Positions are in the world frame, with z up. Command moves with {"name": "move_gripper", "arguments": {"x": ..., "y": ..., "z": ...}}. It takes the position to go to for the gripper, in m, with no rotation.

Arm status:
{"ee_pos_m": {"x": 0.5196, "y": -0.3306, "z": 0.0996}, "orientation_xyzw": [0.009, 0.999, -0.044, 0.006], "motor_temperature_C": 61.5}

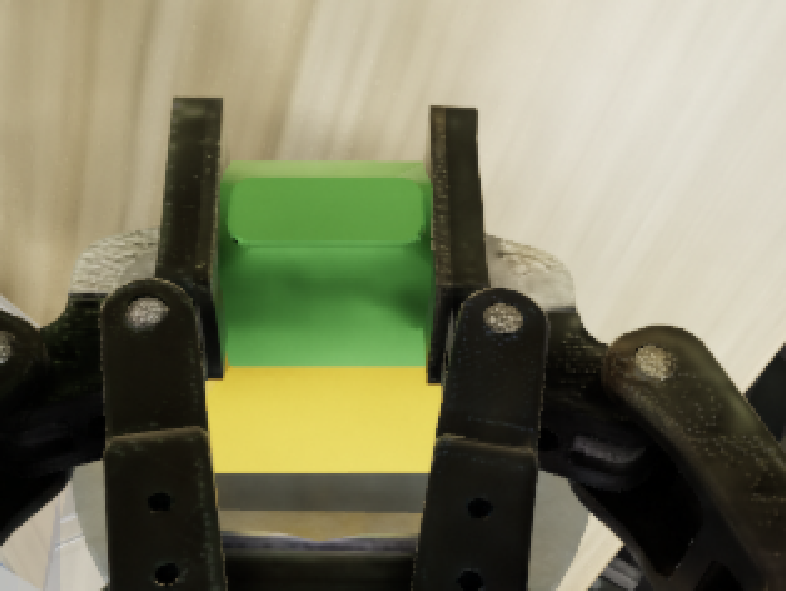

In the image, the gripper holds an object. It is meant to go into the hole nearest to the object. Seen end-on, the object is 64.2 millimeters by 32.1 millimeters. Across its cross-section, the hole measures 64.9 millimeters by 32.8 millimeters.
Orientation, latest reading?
[0.009, 0.999, -0.044, 0.006]
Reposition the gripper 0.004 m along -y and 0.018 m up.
{"name": "move_gripper", "arguments": {"x": 0.5196, "y": -0.3346, "z": 0.1176}}
